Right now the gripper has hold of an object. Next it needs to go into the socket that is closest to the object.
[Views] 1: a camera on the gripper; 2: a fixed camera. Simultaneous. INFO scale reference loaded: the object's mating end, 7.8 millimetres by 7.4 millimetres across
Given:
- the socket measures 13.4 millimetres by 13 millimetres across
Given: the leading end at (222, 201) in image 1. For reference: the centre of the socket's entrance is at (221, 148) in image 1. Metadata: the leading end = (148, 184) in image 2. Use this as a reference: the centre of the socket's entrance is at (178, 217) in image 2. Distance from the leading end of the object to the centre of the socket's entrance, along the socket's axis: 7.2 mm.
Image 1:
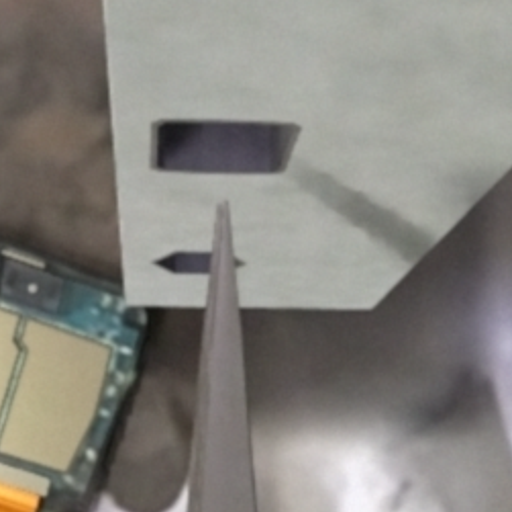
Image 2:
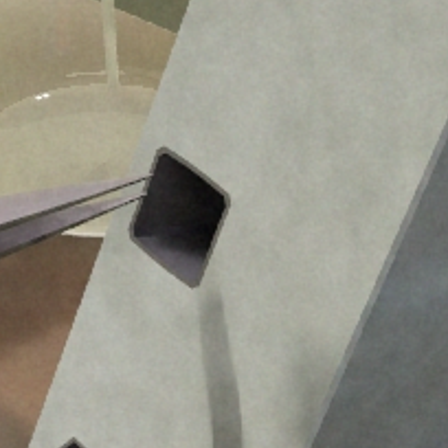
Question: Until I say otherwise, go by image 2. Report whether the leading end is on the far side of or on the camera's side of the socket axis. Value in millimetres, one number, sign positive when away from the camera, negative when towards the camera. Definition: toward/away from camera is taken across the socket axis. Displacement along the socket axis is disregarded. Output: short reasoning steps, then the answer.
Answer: Image 2: leading end at (148, 184), socket at (178, 217)
Image 1: leading end at (222, 201), socket at (221, 148)
Let g be the gap along the axis, d the offset away from image 2's camera, and s the offset downward in image 2
s ≈ -4.3 mm
In image 2 it looks 3.5 mm out along the axis: 0.7 g + 0.71 d + 0.01 s = 3.5
In image 1 it looks 0.1 mm across the axis (right is positive): -0.9 d + 0.43 s = 0.1
Solving: g = 7.3 mm, d = -2.2 mm
Final answer: -2.2
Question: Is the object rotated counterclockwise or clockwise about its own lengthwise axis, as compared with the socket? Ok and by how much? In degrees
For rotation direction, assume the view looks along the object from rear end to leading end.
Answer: clockwise, 8°
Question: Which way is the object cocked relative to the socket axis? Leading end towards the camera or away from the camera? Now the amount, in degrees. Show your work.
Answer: If it were straight, the object would be seen about 45° from end-on
It's seen about 52° from end-on
Its rear end leans 52 - 45 = 7° away from the camera, so its leading end points towards the camera
Final answer: towards, 7°
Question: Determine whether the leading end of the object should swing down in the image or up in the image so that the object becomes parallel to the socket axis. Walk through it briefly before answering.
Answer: Leading end at (148, 184)
20 mm back along its center line: (20, 221)
If it were straight, that would be at (27, 186)
The difference has a component of 34.4 px down in the image
At about 8.49 px/mm, that's 34.4 / 8.49 = 4.1 mm
Its rear end leans asin(4.1 / 20) = 12° that way, so its leading end points up in the image
Final answer: down
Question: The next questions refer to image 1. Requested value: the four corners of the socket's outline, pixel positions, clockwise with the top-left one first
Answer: (158, 120), (295, 124), (277, 173), (156, 170)
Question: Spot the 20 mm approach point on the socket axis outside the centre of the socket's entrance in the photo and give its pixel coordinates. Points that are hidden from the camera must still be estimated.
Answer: (222, 340)
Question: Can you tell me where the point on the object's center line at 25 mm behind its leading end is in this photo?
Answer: (221, 453)
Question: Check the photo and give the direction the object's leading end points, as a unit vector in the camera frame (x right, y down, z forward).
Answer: [0.00, -0.99, -0.17]
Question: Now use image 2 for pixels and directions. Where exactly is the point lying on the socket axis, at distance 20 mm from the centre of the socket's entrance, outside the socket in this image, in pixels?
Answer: (62, 221)
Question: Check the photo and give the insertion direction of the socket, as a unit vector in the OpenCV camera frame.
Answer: [0.69, -0.08, 0.72]
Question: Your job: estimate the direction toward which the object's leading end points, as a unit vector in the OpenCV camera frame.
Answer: [0.74, -0.27, 0.61]
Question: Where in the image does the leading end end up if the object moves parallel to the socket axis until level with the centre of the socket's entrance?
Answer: (188, 183)
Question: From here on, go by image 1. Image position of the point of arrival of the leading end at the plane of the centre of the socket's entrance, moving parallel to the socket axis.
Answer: (222, 130)
